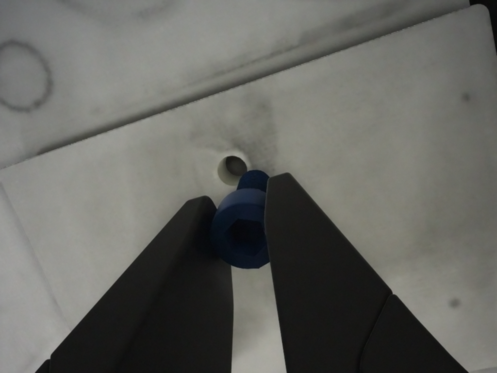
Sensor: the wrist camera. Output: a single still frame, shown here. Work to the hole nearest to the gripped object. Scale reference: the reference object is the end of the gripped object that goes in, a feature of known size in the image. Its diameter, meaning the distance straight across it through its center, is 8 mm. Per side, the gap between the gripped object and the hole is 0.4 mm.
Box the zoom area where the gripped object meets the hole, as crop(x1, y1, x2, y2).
crop(210, 120, 340, 250)
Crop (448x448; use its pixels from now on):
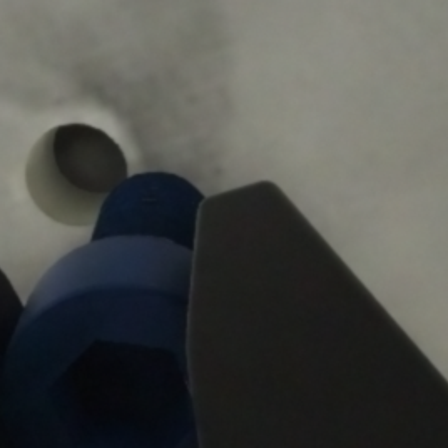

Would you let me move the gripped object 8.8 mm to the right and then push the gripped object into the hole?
No. That move goes the wrong way. Swing the gripped object's tail end 2° to the left and 5° toward the top of the picture, pivoting on its leading end. Shift the gripped object 8.8 mm to the left. Then push it straight in.

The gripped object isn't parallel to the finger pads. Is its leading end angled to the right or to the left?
Left

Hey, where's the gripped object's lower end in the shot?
x=156, y=224

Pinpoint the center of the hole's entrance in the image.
x=76, y=175

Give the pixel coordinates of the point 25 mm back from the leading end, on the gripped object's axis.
x=127, y=379

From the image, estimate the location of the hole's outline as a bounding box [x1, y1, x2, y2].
[26, 124, 127, 225]

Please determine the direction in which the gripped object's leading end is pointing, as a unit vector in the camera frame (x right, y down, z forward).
[0.08, -0.32, 0.94]

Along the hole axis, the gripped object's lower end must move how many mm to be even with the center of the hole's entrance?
Unclear from nearly end-on: probably 16 to 28 mm. A look from the side would settle it.

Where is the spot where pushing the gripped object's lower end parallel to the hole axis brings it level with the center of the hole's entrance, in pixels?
x=178, y=171
